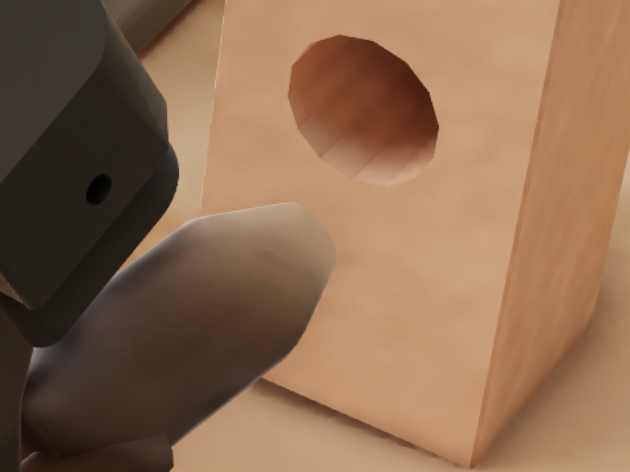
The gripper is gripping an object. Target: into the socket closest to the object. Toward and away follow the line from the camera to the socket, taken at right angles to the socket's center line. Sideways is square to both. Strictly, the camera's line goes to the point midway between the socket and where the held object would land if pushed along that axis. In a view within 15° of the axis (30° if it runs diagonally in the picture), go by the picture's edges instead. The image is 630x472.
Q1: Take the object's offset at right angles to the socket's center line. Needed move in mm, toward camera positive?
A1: -7 mm

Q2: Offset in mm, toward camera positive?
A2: 7 mm

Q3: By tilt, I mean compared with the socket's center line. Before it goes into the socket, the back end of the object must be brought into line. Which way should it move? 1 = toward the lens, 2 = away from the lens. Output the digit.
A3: 1

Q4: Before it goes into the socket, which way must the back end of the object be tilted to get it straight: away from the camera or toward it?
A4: The back end must be tilted 17° toward the camera.
